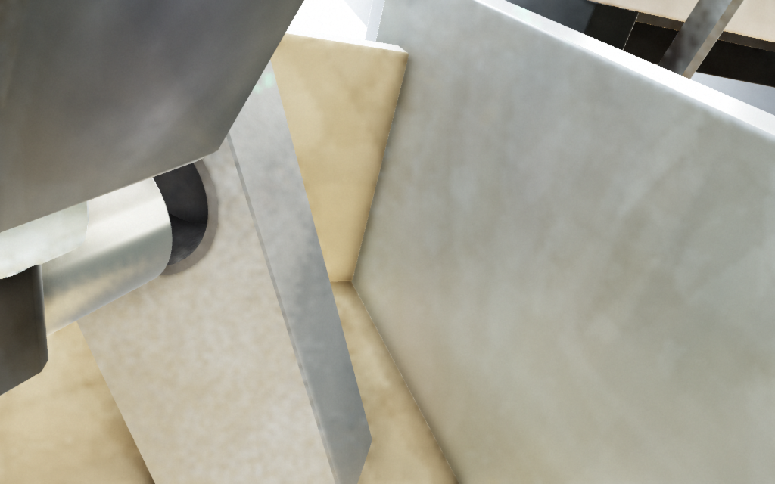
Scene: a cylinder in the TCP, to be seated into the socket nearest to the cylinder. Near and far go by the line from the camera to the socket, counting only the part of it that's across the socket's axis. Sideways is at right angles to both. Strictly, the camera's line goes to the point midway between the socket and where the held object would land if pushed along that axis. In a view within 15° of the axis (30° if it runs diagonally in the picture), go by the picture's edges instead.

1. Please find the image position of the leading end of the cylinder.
(114, 210)
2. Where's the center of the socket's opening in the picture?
(131, 193)
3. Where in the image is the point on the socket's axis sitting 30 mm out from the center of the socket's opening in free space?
(16, 261)
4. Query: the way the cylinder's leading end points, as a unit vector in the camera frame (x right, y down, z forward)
[0.45, -0.37, 0.81]
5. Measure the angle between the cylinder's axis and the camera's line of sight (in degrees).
56 degrees
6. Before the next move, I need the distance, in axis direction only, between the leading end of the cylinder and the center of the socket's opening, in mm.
5 mm
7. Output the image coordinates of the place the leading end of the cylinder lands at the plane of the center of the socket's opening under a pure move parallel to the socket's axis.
(129, 201)
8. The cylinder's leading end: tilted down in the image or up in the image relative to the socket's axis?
down
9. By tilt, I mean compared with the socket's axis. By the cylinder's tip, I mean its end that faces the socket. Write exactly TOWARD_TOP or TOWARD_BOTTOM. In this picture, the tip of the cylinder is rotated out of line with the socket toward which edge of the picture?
TOWARD_BOTTOM
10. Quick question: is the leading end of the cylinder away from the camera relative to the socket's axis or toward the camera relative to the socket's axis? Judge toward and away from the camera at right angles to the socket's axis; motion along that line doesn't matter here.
away
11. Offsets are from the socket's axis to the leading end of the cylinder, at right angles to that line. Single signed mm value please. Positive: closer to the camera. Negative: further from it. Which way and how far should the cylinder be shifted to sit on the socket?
2
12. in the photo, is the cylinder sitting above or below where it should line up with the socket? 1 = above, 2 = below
2
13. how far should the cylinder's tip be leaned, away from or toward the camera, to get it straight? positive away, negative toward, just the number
+11°
